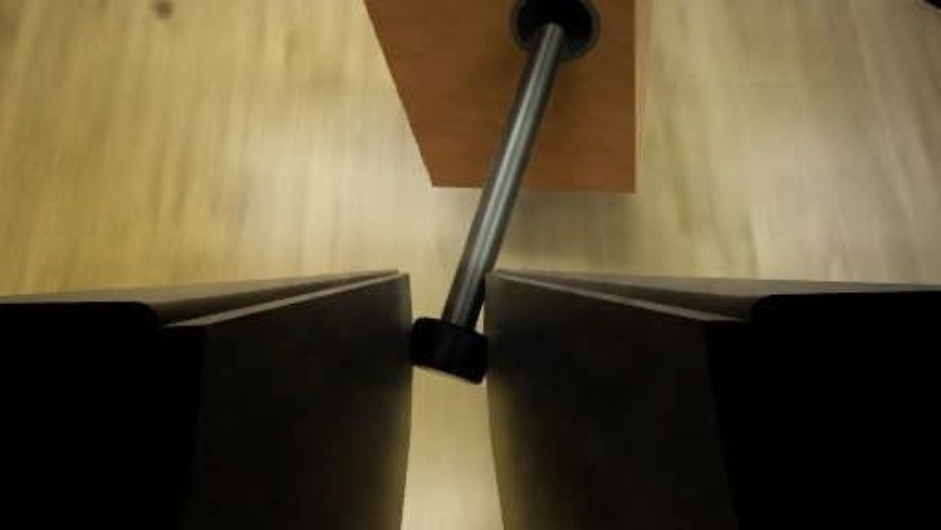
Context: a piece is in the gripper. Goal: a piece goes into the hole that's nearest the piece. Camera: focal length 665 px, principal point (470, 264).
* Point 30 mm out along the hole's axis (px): (514, 199)
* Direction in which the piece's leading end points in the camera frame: [0.30, -0.93, 0.22]
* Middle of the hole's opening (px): (554, 26)
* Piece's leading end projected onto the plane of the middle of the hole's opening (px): (554, 24)
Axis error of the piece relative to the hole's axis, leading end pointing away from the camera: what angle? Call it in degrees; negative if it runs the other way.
-19
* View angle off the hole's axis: 37°
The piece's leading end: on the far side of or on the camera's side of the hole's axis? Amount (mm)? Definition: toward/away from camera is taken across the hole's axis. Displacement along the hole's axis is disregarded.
0.3 mm to the camera's side
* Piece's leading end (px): (553, 29)
